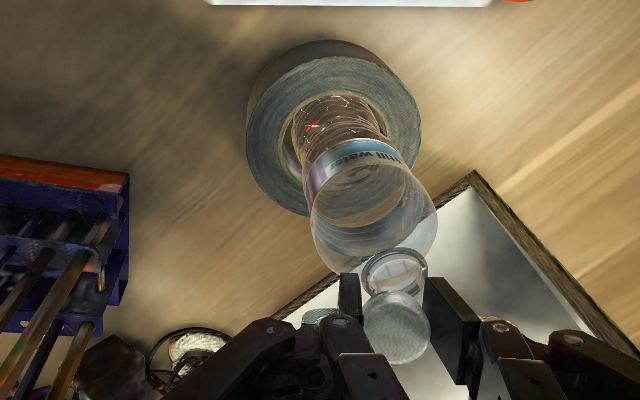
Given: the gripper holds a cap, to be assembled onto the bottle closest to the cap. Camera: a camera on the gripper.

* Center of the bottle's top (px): [401, 291]
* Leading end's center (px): [391, 321]
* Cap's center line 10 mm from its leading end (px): [396, 335]
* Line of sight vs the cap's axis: 32°
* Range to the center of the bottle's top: 18.4 cm
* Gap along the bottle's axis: 14.8 mm
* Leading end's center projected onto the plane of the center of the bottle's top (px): [381, 293]
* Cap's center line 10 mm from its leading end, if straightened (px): [398, 342]
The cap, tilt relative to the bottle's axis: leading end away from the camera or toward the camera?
Away
